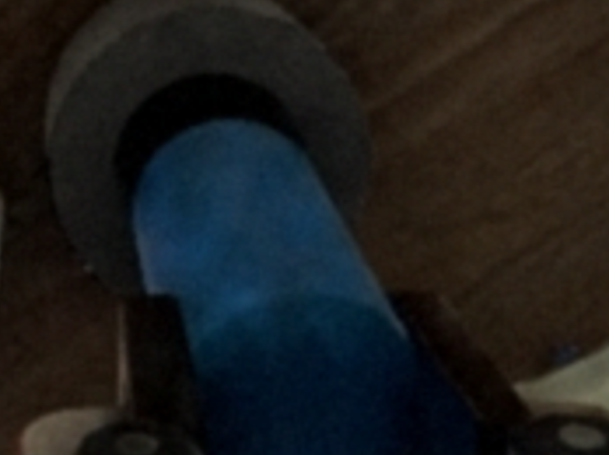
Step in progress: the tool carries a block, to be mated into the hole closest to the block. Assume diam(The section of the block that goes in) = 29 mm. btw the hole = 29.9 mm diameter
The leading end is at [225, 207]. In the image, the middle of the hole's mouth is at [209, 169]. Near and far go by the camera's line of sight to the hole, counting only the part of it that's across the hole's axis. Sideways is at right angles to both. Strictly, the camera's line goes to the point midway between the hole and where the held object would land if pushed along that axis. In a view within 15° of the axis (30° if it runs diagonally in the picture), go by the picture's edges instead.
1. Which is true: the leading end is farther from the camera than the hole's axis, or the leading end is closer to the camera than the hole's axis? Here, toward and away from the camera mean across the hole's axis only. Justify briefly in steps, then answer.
Leading end at [225, 207], hole at [209, 169]
Gap along the axis ≈ 1.6 mm
Pushed straight in, it lands at [224, 203]
Its miss has a component of 37.7 px farther from the camera
Scale that way ≈ 6.12 px/mm
Offset = 37.7 / 6.12 = 6.2 mm
=> farther
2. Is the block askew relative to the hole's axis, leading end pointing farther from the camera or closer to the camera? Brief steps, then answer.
If it were straight, the block would be seen about 19° from end-on
It's seen about 24° from end-on
Its tail end leans 24 - 19 = 5° farther from the camera, so its leading end points closer to the camera
=> closer
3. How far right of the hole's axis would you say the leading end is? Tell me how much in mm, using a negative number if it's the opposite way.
0.1
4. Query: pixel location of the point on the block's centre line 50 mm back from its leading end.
[283, 365]
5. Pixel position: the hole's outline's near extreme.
[172, 81]
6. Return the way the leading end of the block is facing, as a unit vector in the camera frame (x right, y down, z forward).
[-0.03, -0.40, 0.92]
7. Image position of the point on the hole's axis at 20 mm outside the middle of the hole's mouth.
[225, 208]
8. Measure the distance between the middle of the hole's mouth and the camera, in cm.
20.9 cm
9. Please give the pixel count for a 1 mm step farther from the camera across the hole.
6.2
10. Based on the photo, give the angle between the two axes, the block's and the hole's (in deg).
5°
